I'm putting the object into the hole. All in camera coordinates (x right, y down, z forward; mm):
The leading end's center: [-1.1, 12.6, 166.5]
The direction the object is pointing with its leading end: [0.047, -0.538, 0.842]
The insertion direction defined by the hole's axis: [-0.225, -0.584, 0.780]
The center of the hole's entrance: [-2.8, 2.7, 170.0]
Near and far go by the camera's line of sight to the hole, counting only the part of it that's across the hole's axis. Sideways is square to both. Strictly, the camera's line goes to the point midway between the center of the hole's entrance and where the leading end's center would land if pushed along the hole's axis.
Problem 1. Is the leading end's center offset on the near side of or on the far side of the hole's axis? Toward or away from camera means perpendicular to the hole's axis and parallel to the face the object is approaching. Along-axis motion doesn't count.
far side
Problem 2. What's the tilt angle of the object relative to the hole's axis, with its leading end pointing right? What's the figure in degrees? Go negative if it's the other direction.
14.1
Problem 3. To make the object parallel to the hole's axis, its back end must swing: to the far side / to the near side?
far side
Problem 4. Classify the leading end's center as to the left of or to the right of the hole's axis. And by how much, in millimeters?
left, 2 mm
